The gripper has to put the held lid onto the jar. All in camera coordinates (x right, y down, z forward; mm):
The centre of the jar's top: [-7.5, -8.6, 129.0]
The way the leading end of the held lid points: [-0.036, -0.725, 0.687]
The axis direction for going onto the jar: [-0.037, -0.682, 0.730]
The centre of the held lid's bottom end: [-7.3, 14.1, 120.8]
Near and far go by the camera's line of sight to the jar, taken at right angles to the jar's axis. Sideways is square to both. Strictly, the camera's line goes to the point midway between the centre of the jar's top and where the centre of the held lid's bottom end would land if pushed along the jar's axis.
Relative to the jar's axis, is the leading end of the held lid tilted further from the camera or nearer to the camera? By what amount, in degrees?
nearer, 3.5°
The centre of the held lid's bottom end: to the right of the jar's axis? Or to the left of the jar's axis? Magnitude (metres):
left, 0.0002 m
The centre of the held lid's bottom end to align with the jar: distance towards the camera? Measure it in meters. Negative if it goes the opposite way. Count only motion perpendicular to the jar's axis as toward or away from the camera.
0.0110
